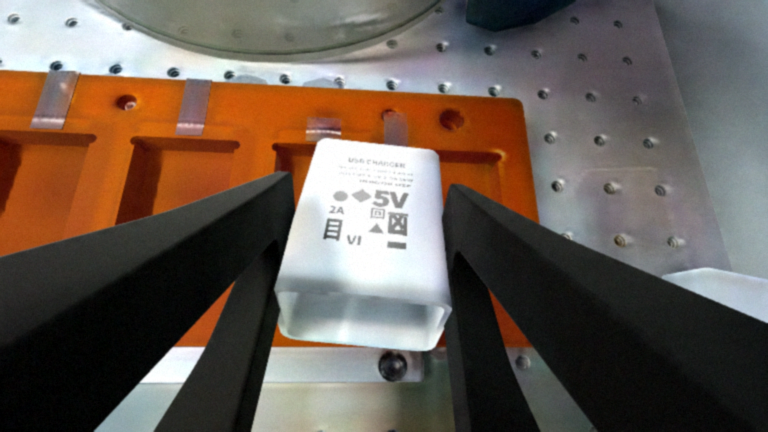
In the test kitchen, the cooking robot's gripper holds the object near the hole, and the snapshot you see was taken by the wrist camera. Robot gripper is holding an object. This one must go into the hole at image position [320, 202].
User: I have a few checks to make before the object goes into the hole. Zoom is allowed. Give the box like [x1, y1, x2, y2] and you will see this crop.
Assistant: [170, 2, 600, 432]
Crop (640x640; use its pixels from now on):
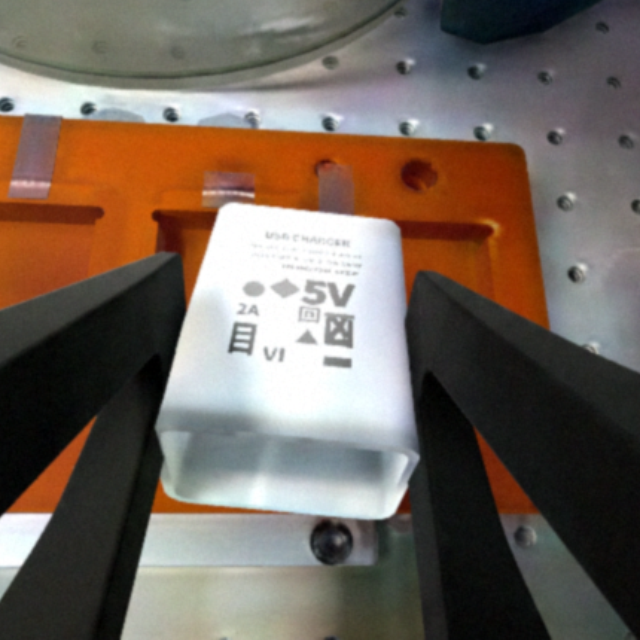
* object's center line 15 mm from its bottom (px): (297,333)
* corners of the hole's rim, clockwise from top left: (152,207), (304,215), (302,397), (131,394)
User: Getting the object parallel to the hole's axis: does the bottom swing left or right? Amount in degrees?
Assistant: 0.5 deg right
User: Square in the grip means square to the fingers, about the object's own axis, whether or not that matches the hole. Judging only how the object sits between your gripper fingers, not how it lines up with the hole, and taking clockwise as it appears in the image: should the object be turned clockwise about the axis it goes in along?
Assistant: No
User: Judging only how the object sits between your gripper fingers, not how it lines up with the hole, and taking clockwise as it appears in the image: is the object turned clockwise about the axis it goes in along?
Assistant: Yes
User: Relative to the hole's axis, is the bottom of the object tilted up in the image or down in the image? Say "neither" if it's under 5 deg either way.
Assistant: down
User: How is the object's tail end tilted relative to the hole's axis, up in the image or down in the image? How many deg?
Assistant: 22.9 deg up
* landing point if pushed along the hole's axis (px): (287,408)
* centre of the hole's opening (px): (223,298)
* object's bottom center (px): (292,386)
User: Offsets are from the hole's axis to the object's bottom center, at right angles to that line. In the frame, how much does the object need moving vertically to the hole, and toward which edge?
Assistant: 26.3 mm, toward the top edge
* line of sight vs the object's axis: 33.8 deg
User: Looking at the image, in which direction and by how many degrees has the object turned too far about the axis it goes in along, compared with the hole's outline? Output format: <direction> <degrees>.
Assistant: clockwise 5.2
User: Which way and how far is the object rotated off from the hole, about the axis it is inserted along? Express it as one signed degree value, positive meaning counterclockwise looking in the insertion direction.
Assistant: -5.2°
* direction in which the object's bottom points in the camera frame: [-0.09, 0.65, 0.75]
